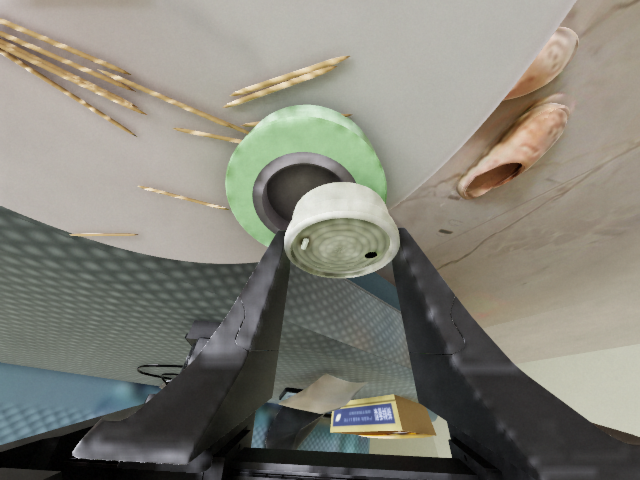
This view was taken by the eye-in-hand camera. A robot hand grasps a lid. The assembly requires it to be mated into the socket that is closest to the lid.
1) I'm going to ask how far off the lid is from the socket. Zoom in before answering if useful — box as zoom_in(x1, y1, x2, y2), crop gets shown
zoom_in(220, 90, 460, 330)
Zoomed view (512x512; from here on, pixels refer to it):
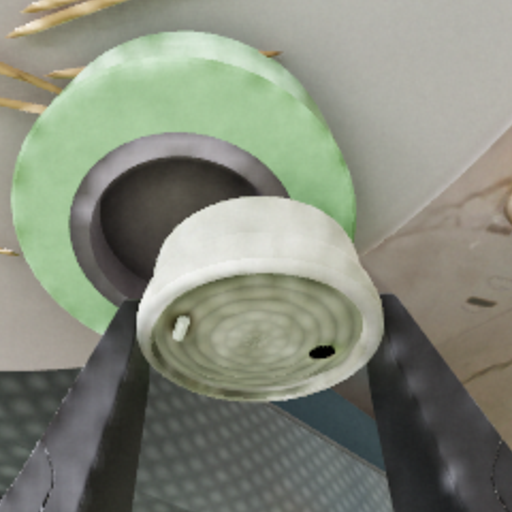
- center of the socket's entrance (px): (184, 249)
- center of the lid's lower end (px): (254, 278)
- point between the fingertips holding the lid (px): (251, 306)
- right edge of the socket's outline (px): (278, 251)
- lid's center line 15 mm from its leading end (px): (256, 329)
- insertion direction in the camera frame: [0.02, -0.69, 0.72]
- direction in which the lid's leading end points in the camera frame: [0.03, -0.79, 0.61]
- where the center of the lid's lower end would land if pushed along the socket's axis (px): (251, 237)

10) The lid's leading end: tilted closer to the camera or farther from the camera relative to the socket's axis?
closer

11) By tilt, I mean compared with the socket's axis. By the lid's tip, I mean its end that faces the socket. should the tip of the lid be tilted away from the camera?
yes

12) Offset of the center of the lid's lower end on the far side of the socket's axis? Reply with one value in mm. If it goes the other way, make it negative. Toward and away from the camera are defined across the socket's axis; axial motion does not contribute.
-4.3
